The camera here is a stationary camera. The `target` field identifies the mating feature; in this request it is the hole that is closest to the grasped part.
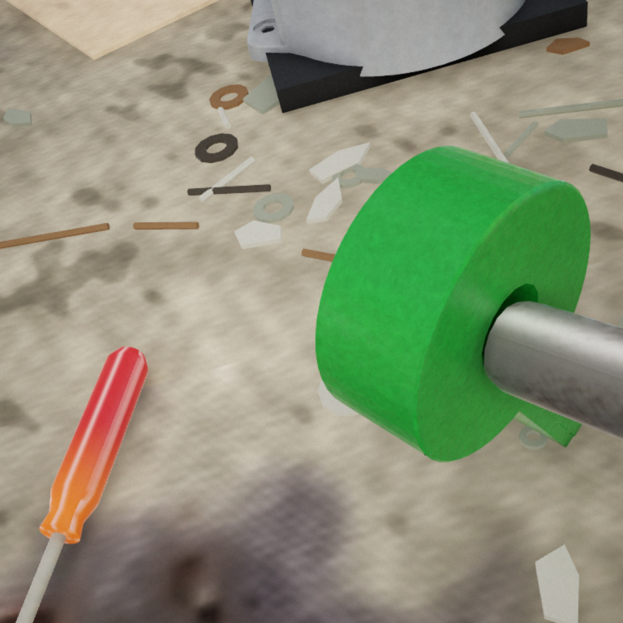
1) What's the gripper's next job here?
Tilt the grasped part's rear end 6° down in the image and 7° farther from the camera, pivoting on its leading end. Move the grasped part 3.1 mm up in the image and 3.2 mm farther from the camera. Then slide it straight in.
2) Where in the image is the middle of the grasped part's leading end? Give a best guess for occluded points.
(510, 343)
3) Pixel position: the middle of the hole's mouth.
(510, 329)
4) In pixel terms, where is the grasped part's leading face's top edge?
(526, 301)
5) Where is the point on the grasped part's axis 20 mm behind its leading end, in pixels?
(589, 371)
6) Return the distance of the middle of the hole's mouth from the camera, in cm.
19.2 cm
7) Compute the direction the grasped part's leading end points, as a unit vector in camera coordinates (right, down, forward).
[-0.67, -0.27, 0.69]
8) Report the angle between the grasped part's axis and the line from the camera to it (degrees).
60°
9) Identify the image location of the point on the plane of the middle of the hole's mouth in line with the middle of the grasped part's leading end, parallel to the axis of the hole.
(500, 338)
